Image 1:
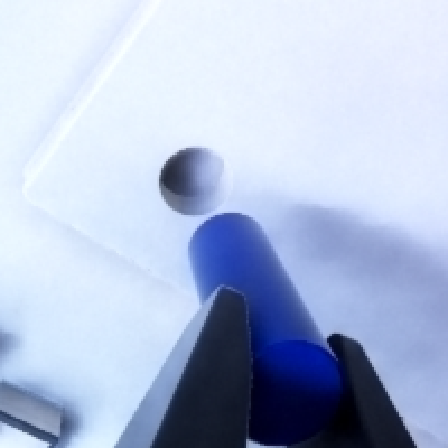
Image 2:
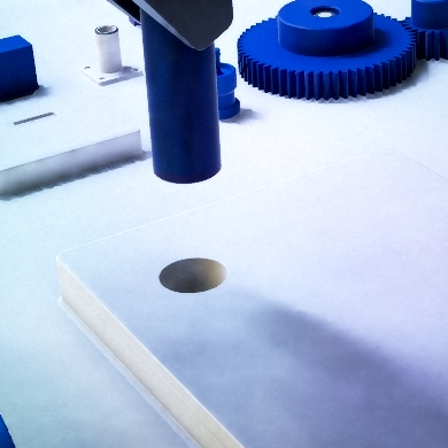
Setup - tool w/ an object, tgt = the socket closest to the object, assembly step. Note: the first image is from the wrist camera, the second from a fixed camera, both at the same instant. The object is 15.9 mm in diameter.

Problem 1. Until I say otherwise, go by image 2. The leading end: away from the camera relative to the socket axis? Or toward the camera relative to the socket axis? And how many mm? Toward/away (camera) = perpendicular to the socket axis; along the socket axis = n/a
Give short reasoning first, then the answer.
Image 2: leading end at (187, 169), socket at (193, 274)
Image 1: leading end at (228, 250), socket at (196, 181)
Let g be the gap along the axis, d the offset away from image 2's camera, and s the offset to the right in image 2
s ≈ 0.8 mm
In image 2 it looks 24.5 mm out along the axis: 0.86 g + 0.51 d = 24.5
In image 1 it looks 14.5 mm out along the axis: 0.33 g - 0.93 d - 0.18 s = 14.5
Solving: g = 31.3 mm, d = -4.7 mm
So: 4.7 mm toward
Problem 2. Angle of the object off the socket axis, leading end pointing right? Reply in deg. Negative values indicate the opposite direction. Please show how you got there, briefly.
Leading end at (187, 169)
30 mm back along its center line: (178, 48)
If it were straight, that would be at (176, 48)
The difference has a component of 2.0 px right
At about 4.51 px/mm, that's 2.0 / 4.51 = 0.4 mm
Its rear end leans asin(0.4 / 30) = 1° that way, so its leading end points left
So: -1
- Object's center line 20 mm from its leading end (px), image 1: (247, 296)
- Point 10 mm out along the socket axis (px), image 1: (200, 196)
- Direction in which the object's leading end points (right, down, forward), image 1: [-0.24, -0.27, 0.93]
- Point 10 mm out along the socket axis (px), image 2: (190, 239)
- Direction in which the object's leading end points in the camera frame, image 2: [0.04, 0.87, 0.48]
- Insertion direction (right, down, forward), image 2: [0.05, 0.87, 0.48]
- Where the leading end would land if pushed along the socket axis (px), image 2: (197, 284)
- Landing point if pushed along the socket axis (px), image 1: (209, 196)
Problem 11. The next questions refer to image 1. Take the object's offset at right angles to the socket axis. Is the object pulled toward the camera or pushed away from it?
pushed
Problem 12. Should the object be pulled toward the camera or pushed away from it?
pulled
